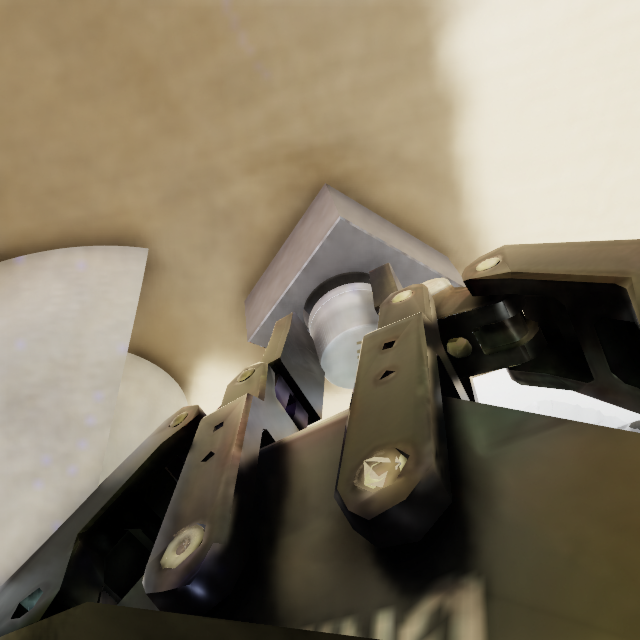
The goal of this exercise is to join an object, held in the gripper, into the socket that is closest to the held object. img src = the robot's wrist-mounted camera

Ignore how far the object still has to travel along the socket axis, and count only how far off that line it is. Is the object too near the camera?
No
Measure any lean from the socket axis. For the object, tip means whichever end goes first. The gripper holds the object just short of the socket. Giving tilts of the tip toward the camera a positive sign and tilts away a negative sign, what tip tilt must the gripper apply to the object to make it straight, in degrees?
+3.4°
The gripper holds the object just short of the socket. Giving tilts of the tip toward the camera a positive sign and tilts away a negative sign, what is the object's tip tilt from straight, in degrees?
-3.4°
